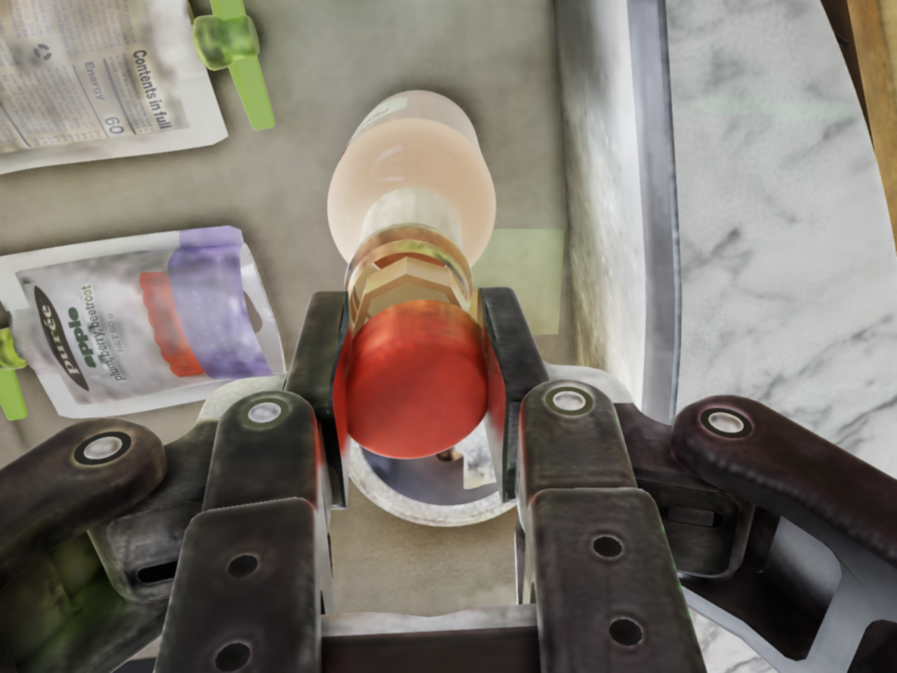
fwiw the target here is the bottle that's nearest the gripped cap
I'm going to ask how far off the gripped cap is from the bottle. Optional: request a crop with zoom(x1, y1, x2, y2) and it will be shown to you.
zoom(280, 180, 530, 430)
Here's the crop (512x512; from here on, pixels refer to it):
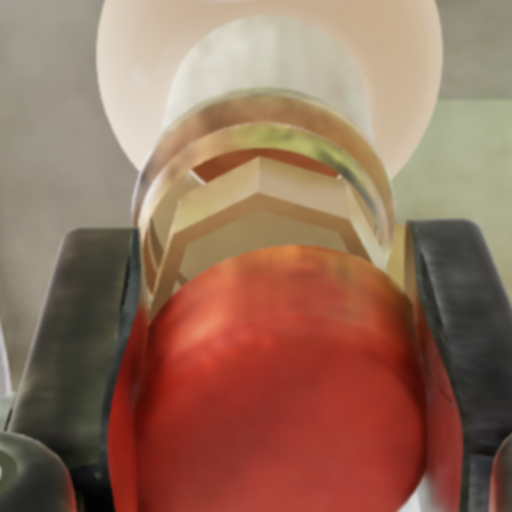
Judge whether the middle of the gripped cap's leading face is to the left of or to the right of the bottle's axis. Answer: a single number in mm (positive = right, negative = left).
1
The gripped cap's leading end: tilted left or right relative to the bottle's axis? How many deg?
4° left
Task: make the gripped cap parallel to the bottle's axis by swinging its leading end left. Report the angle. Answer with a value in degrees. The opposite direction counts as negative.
-4
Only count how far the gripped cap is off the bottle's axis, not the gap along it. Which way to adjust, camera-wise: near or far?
Near.
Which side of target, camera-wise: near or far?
Far.
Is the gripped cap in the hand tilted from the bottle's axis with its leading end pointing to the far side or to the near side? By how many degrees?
4° to the near side
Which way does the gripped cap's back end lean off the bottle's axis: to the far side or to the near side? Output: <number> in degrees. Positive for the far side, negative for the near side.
4
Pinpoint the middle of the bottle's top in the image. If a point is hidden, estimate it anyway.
[271, 306]
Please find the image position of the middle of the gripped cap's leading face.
[279, 369]
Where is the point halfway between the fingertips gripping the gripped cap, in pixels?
[275, 313]
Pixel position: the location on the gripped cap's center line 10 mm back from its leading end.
[286, 432]
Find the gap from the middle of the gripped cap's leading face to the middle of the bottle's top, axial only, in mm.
2
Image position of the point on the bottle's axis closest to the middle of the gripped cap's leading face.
[270, 315]
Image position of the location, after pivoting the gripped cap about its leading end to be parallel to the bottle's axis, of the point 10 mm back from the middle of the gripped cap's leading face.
[278, 424]
